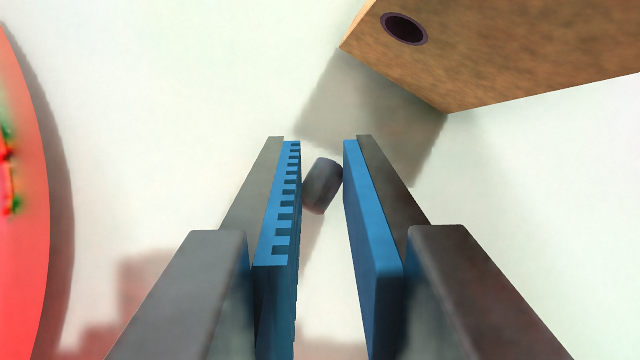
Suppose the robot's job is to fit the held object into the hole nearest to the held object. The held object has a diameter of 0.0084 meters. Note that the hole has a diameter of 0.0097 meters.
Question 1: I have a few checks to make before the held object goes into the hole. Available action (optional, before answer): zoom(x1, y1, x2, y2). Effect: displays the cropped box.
zoom(200, 0, 510, 310)
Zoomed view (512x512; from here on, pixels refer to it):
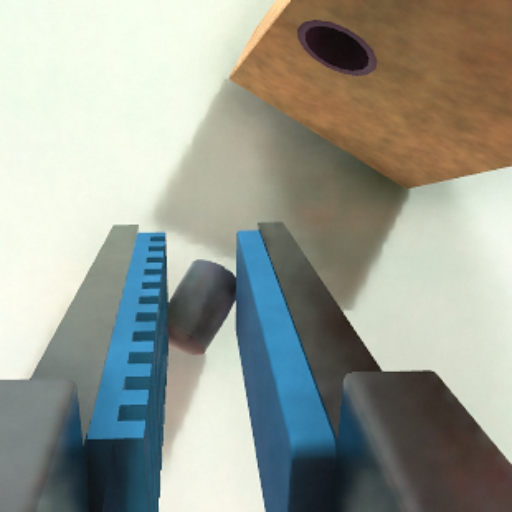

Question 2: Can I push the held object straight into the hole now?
No. Swing the held object's rear end 21 deg away from the viewer, pivoting on its leading end. Move the held object 6.2 mm toward the viewer. Then push it straight in.

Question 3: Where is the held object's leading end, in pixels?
(217, 274)

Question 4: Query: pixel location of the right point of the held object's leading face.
(242, 288)

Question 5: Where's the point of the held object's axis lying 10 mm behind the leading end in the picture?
(186, 329)

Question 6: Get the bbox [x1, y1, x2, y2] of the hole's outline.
[305, 26, 369, 70]

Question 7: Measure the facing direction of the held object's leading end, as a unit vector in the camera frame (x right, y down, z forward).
[0.46, -0.80, 0.39]

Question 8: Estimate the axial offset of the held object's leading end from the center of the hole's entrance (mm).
35.4 mm

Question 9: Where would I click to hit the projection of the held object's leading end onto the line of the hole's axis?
(218, 271)

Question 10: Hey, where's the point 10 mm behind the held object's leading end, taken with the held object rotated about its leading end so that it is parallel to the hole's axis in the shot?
(186, 333)

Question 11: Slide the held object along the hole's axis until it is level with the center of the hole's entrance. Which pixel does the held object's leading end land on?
(327, 67)

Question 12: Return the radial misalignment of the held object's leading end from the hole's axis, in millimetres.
6.2 mm
